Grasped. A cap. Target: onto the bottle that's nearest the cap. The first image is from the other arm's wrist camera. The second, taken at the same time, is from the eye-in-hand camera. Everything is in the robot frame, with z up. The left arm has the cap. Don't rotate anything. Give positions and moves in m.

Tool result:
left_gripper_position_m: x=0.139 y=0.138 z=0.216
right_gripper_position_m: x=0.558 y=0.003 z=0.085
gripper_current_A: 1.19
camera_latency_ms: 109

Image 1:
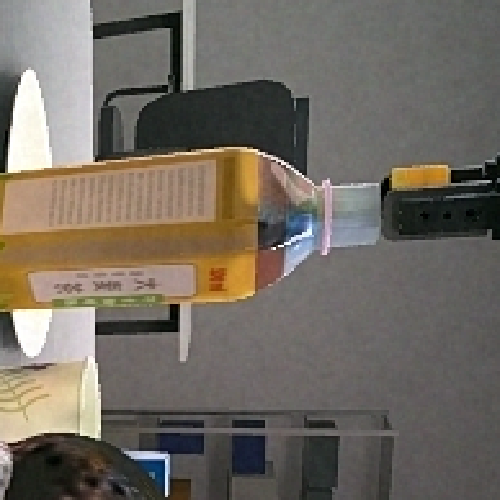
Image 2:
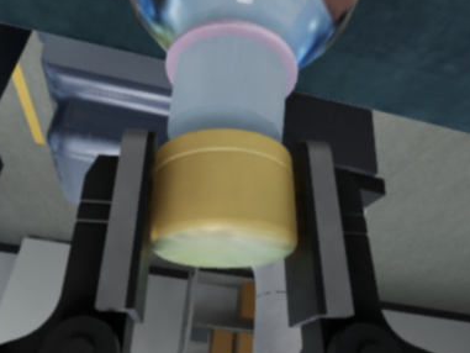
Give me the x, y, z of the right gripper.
x=0.558 y=0.003 z=0.085
